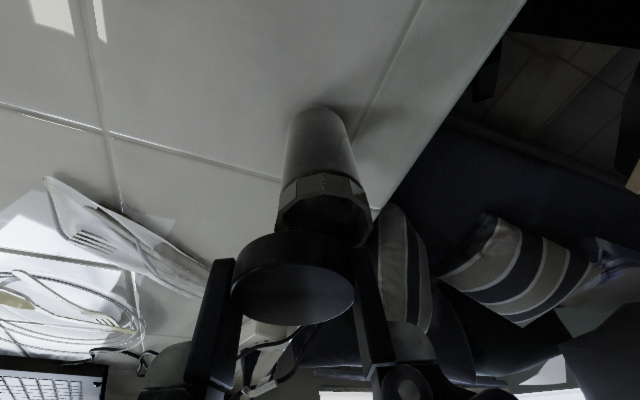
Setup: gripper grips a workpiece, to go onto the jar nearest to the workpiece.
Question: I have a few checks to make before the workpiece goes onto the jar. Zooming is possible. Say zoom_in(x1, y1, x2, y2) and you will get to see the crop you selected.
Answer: zoom_in(210, 170, 440, 400)
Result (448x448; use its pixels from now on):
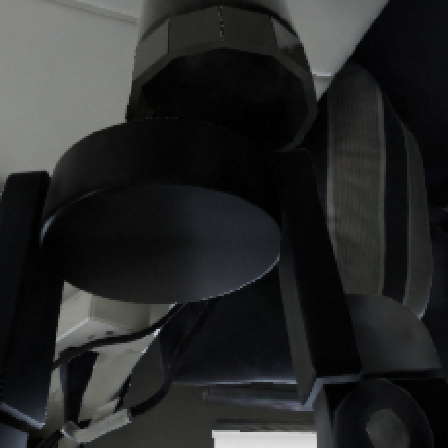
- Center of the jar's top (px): (222, 116)
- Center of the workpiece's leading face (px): (166, 192)
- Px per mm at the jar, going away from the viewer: 3.4
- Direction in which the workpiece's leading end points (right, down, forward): [-0.06, -0.65, 0.76]
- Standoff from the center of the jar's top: 9.7 mm
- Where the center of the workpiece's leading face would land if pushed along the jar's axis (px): (167, 154)

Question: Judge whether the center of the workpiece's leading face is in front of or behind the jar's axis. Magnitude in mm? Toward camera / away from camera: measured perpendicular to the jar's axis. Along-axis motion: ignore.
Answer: Behind, 11.6 mm

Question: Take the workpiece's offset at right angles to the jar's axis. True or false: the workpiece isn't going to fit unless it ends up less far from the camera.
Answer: True
